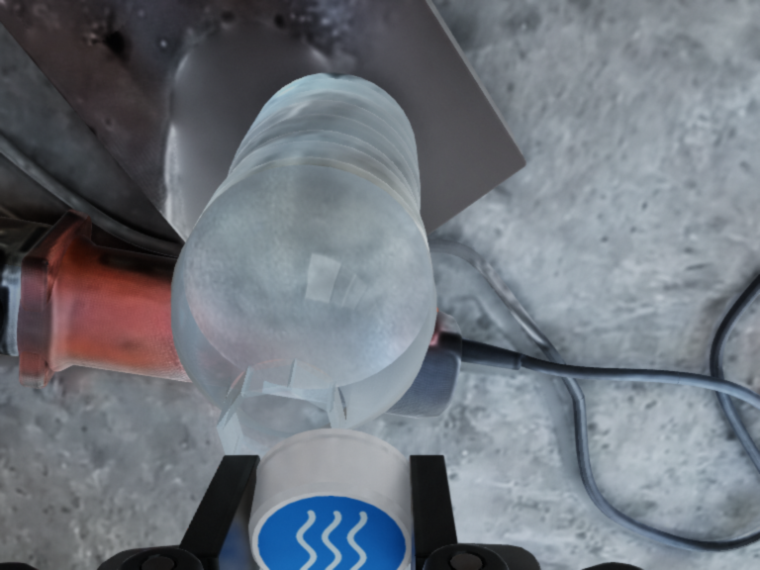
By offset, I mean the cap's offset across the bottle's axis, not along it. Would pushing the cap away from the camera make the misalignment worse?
Yes

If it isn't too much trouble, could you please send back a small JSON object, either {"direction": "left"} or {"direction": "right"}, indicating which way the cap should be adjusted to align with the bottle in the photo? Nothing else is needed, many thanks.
{"direction": "left"}

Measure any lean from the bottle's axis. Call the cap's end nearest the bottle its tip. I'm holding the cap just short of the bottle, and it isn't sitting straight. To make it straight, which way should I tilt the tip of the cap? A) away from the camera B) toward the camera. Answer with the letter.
A
